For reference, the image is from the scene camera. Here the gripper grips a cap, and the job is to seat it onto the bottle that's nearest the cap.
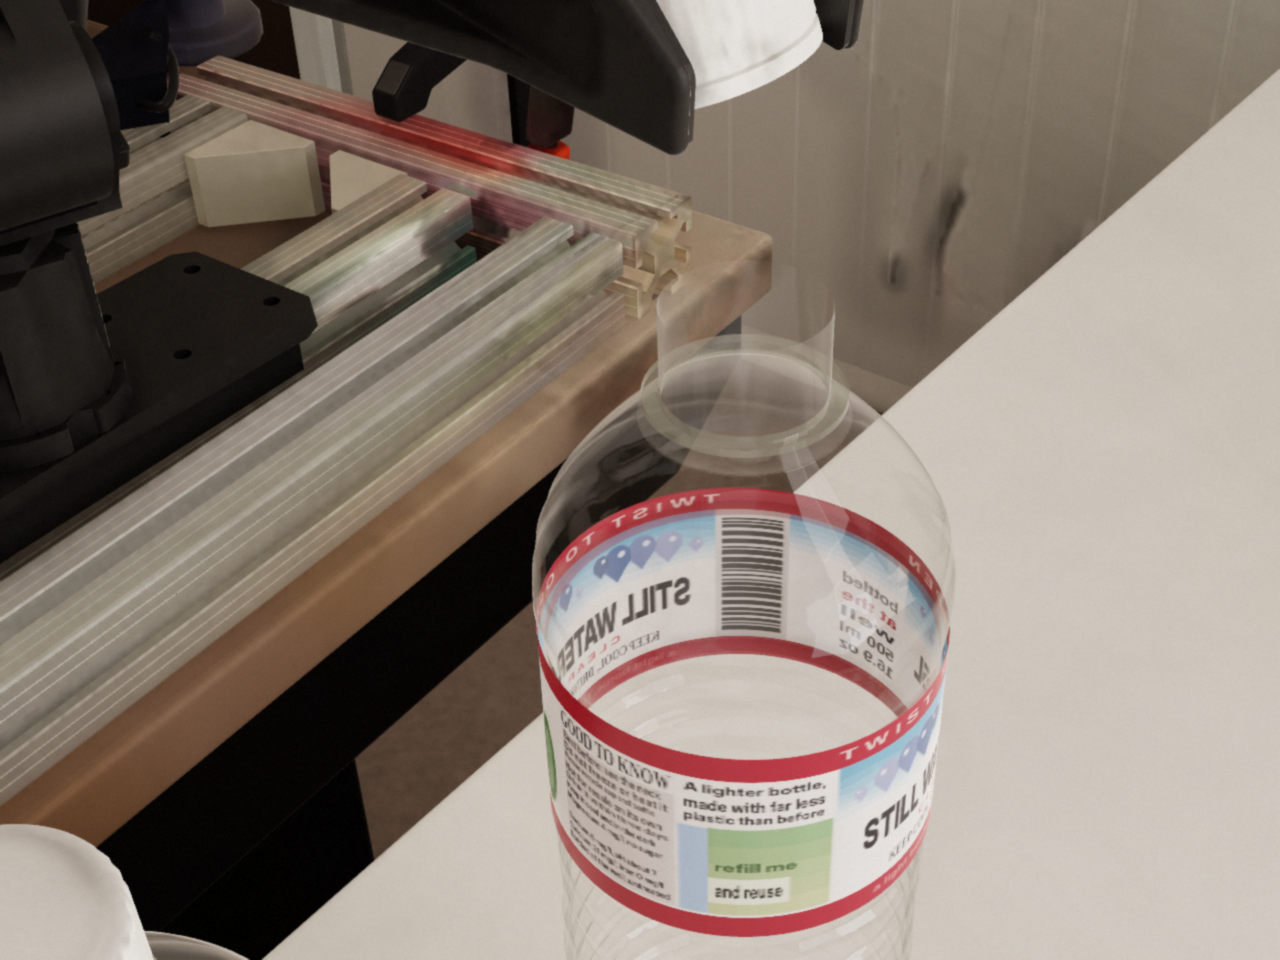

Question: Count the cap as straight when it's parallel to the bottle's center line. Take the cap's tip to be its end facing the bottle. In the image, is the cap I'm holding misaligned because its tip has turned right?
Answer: Yes
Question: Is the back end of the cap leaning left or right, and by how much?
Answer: Left, 17°
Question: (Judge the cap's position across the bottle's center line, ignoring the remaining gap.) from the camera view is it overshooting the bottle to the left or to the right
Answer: to the left
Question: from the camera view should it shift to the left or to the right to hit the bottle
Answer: to the right
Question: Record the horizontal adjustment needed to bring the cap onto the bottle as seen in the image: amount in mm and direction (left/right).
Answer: 4 mm right
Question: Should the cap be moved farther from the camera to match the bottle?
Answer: No
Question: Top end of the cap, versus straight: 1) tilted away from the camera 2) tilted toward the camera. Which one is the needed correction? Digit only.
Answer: 2
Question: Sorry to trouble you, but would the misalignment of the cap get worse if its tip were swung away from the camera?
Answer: No
